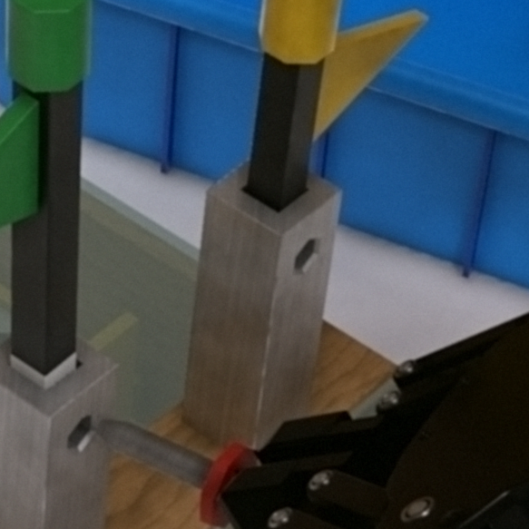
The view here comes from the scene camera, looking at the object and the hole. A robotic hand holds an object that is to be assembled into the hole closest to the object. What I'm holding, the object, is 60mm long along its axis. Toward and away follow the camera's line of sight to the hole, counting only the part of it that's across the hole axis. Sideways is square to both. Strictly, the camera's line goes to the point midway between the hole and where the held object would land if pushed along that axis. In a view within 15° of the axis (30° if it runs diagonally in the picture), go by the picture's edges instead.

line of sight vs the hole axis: 65°
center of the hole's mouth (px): [81, 434]
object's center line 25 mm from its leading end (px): [212, 477]
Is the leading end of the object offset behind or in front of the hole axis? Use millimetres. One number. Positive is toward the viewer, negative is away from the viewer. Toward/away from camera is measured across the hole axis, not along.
5
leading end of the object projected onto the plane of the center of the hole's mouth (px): [81, 413]
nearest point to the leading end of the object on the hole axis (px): [100, 446]
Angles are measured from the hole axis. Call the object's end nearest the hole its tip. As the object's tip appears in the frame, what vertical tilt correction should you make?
Tip tilted up
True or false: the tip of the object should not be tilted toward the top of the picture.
False
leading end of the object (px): [100, 426]
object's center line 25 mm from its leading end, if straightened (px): [201, 494]
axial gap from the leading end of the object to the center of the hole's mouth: 5 mm
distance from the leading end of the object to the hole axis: 6 mm
